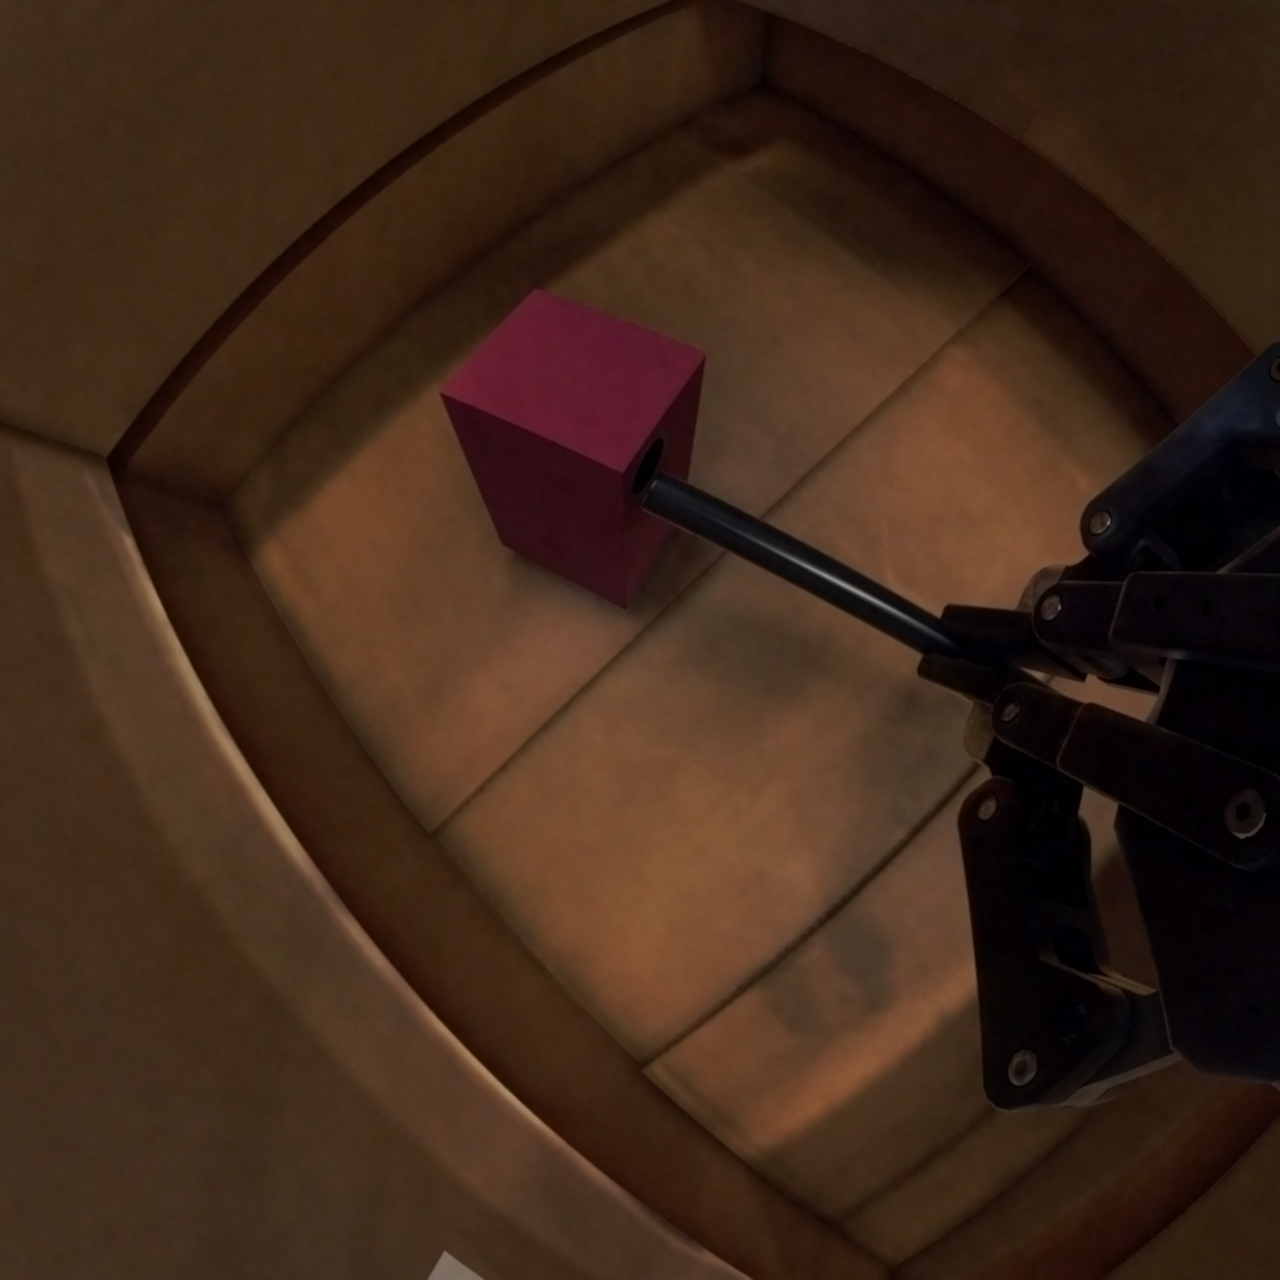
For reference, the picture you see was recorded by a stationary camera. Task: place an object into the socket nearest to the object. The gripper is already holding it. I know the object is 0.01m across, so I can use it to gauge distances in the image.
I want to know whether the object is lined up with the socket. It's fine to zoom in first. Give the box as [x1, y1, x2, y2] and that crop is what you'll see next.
[580, 400, 800, 620]
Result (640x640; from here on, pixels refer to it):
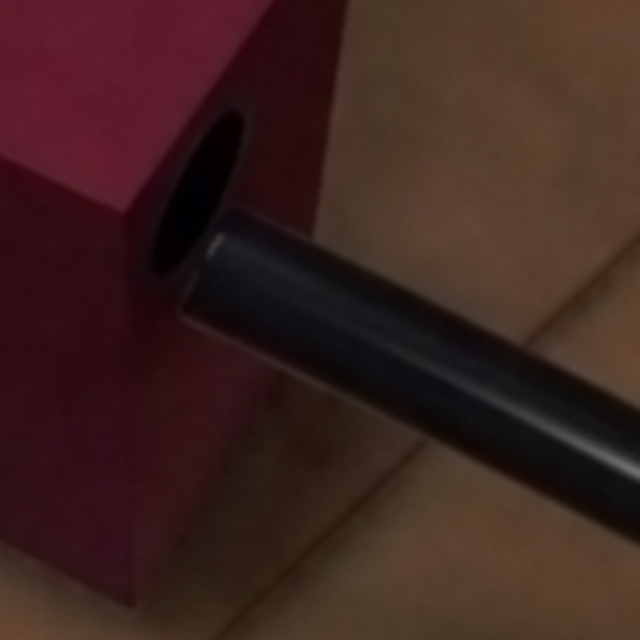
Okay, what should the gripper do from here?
Tilt the object's back end 11 degrees to the near side, pivoting on its leading end. Shift the object 0.004 m toward the top of the picture. Then slide it straight in.
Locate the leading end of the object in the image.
(202, 257)
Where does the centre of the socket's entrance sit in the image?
(199, 193)
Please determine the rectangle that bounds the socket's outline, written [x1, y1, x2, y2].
[152, 108, 243, 277]
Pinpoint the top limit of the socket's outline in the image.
(240, 110)
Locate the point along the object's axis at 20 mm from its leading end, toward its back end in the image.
(434, 371)
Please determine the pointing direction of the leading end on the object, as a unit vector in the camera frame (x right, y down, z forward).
[-0.90, -0.43, -0.05]
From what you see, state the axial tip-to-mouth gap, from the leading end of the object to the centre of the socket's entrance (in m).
0.003
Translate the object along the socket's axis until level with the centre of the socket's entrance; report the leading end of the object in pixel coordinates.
(171, 243)
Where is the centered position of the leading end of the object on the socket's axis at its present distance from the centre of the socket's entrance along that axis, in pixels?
(230, 208)
